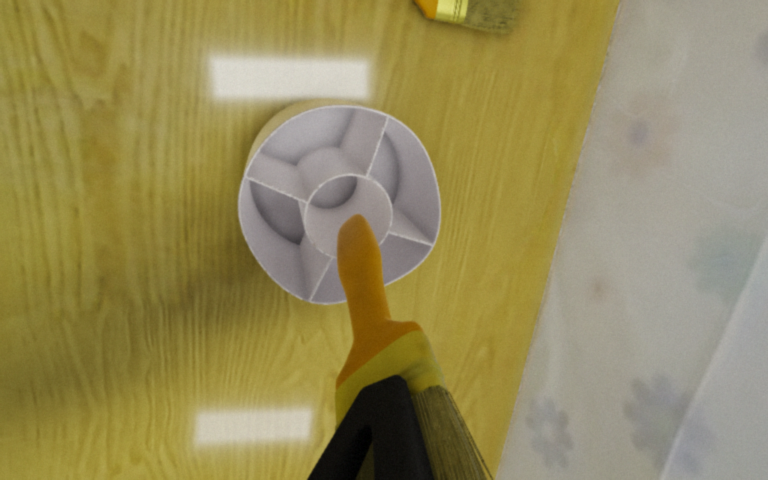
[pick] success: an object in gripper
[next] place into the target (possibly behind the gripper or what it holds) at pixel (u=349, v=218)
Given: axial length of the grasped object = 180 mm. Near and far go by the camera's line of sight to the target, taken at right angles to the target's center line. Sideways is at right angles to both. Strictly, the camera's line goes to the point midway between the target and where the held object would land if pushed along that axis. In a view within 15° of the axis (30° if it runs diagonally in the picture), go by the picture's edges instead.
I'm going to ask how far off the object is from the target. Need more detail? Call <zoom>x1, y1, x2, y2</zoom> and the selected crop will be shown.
<zoom>270, 160, 410, 300</zoom>
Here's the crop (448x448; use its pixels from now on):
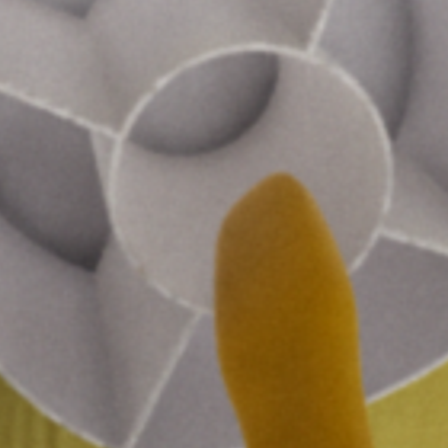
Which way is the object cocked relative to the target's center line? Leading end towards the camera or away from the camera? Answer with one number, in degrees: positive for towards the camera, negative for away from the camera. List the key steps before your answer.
If it were straight, the object would be seen about 20° from end-on
It's seen about 24° from end-on
Its tail end leans 24 - 20 = 4° away from the camera, so its leading end points towards the camera
Answer: 4
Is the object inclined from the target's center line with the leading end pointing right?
Yes
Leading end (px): (259, 197)
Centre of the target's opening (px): (253, 186)
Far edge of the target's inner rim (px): (315, 294)
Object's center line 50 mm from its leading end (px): (288, 339)
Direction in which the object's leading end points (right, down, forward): [-0.15, -0.44, 0.89]
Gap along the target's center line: 7.7 mm
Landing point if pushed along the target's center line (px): (252, 184)
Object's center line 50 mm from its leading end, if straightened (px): (319, 303)
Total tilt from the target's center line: 8 degrees
